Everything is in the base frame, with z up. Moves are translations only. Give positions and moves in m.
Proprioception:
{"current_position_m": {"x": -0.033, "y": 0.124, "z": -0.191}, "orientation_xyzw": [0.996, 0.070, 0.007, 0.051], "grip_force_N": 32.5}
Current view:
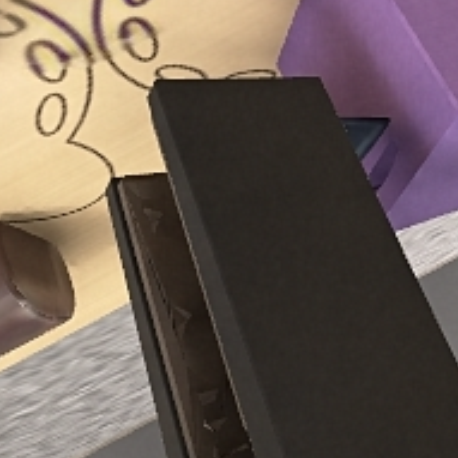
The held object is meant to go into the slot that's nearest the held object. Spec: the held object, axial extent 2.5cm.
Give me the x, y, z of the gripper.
{"x": -0.033, "y": 0.124, "z": -0.191}
